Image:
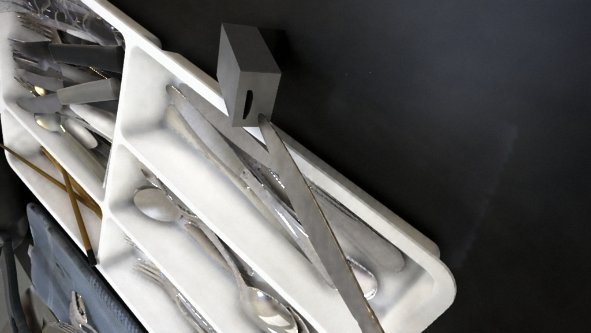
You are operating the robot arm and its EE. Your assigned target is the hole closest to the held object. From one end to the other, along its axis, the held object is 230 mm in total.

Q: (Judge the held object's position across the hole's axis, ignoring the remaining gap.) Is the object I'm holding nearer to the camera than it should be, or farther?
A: It's farther than it should be.
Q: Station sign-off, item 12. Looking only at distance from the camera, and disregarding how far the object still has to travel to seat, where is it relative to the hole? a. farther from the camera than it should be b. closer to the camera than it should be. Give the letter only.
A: a
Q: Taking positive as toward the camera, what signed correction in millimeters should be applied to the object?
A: +7 mm
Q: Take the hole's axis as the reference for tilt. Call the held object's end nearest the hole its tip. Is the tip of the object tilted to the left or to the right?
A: The tip is tilted to the left.
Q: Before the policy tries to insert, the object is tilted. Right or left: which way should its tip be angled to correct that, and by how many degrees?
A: Right, 5 degrees
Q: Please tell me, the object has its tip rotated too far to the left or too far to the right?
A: Too far to the left.
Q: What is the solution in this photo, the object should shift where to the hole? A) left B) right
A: A
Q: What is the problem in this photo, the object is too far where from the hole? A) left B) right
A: B
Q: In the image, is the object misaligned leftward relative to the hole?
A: No
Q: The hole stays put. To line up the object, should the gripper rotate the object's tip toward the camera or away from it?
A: Rotate the tip 2° toward the camera.
